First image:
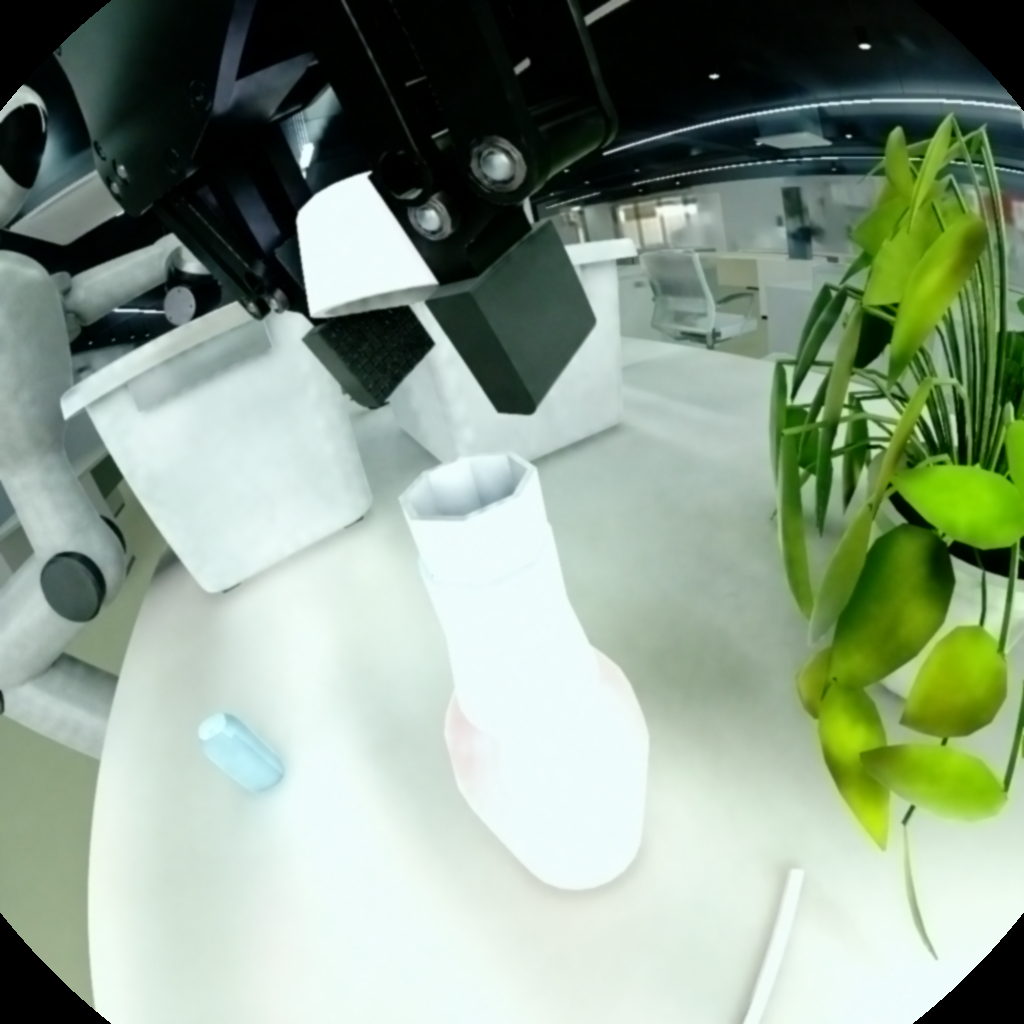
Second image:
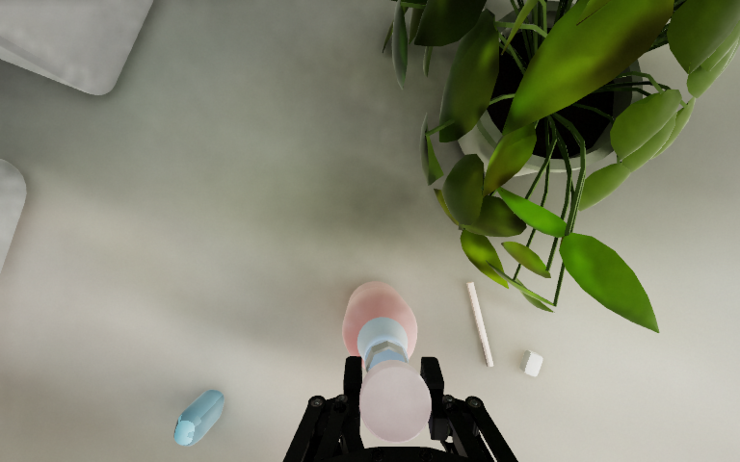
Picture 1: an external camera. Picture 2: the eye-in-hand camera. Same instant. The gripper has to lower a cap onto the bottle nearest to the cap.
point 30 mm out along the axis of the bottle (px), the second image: [392, 391]
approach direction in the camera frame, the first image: [0.20, 0.83, 0.52]
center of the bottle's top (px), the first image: [465, 482]
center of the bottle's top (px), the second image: [388, 369]

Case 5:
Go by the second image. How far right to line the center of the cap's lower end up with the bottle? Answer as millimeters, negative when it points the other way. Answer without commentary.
0.3

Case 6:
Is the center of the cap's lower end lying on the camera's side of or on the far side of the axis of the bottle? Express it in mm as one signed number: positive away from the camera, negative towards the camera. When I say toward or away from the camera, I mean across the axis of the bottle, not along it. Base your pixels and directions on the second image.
0.4
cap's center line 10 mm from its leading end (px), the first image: [401, 234]
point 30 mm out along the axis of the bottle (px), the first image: [417, 310]
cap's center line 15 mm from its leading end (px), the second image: [395, 403]
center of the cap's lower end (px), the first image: [410, 297]
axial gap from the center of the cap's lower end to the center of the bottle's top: 32.3 mm
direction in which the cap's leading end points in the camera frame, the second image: [0.00, 0.21, 0.98]
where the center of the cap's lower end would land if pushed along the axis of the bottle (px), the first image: [463, 483]
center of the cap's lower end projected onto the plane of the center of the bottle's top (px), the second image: [387, 370]

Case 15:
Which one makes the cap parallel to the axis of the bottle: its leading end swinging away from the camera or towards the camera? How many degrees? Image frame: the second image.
towards, 9 deg

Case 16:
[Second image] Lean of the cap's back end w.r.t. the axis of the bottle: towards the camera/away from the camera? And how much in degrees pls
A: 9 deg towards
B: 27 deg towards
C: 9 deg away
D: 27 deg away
A
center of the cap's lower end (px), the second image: [393, 394]

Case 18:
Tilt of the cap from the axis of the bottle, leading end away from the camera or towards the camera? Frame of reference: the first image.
towards
